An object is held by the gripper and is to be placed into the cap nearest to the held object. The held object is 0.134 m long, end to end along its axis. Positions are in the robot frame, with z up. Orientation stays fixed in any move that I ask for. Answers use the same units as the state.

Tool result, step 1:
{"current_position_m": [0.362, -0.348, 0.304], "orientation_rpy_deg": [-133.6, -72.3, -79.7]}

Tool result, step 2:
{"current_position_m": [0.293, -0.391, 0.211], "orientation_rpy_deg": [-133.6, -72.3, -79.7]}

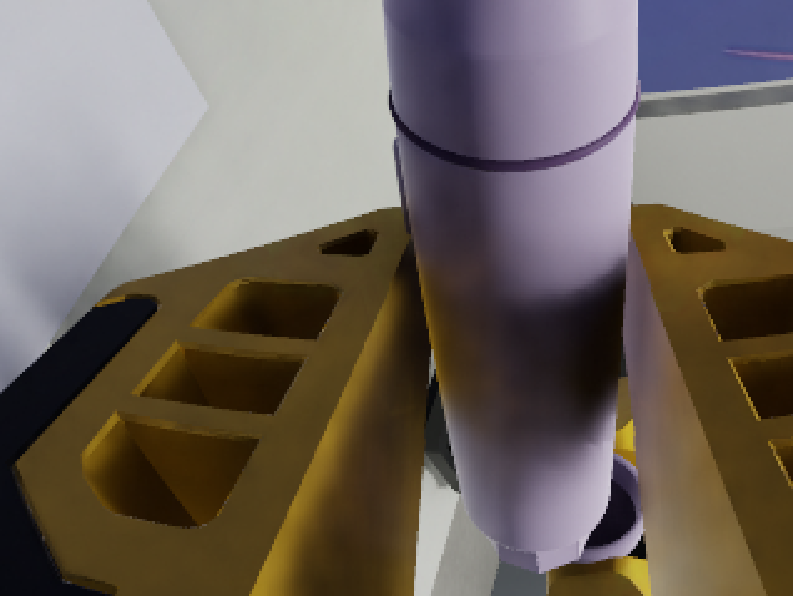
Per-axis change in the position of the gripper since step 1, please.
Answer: [-0.069, -0.043, -0.093]
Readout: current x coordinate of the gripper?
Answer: 0.293 m
